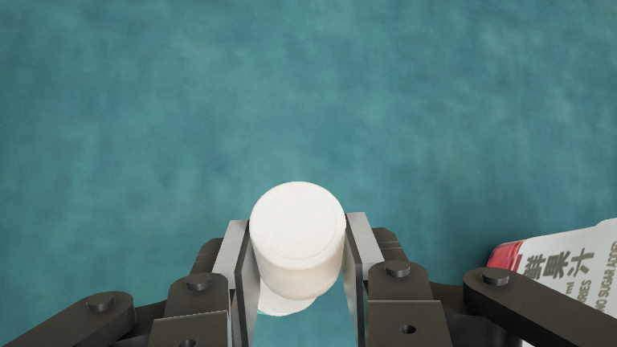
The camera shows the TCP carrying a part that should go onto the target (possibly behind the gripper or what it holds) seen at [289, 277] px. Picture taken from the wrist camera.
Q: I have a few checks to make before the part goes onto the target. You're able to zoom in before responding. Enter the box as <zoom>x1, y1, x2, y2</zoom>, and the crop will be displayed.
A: <zoom>210, 150, 390, 330</zoom>
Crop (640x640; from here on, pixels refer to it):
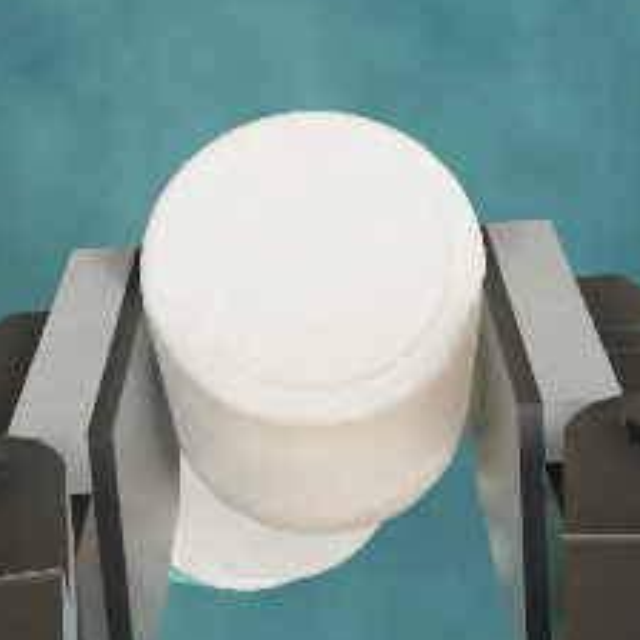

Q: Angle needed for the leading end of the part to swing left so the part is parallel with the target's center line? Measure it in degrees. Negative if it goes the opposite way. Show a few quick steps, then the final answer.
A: Leading end at [319, 389]
20 mm back along its center line: [314, 291]
If it were straight, that would be at [387, 370]
The difference has a component of 67.1 px left
At about 12.89 px/mm, that's 67.1 / 12.89 = 5.2 mm
Its rear end leans asin(5.2 / 20) = 15° that way, so its leading end points right
So: 15

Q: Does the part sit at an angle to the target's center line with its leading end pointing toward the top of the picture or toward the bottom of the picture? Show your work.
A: Leading end at [319, 389]
20 mm back along its center line: [314, 291]
If it were straight, that would be at [387, 370]
The difference has a component of 79.4 px toward the top of the picture
At about 13.4 px/mm, that's 79.4 / 13.4 = 5.9 mm
Its rear end leans asin(5.9 / 20) = 17° that way, so its leading end points toward the bottom of the picture
So: Down

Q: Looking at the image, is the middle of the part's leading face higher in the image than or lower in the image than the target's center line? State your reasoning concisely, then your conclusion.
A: Leading end at [319, 389], target at [282, 453]
Gap along the axis ≈ 12.3 mm
Pushed straight on, it lands at [285, 399]
Its miss has a component of 53.9 px toward the top of the picture
Scale that way ≈ 11.31 px/mm
Offset = 53.9 / 11.31 = 4.8 mm
So: Higher
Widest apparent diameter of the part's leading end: 300 px
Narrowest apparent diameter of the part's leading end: 280 px
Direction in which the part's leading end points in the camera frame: [0.01, 0.51, 0.86]
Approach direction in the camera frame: [-0.27, 0.22, 0.94]
